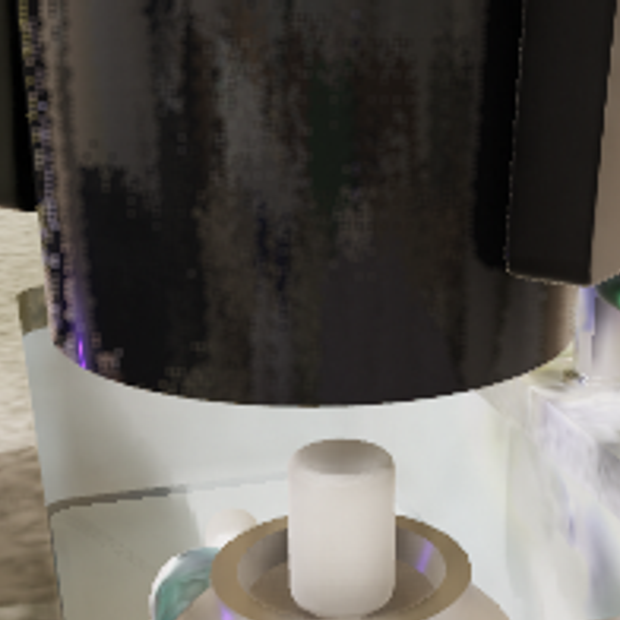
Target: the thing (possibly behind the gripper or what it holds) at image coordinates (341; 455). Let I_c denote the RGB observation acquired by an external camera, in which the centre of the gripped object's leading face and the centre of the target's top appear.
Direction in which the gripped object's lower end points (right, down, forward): [-0.03, 0.92, 0.40]
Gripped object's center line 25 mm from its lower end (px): (314, 56)
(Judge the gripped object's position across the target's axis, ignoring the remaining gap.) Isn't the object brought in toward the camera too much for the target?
Yes
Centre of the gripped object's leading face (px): (319, 315)
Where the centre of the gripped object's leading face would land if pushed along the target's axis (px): (321, 468)
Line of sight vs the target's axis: 66.4°
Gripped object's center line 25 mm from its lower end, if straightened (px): (315, 56)
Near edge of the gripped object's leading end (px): (317, 408)
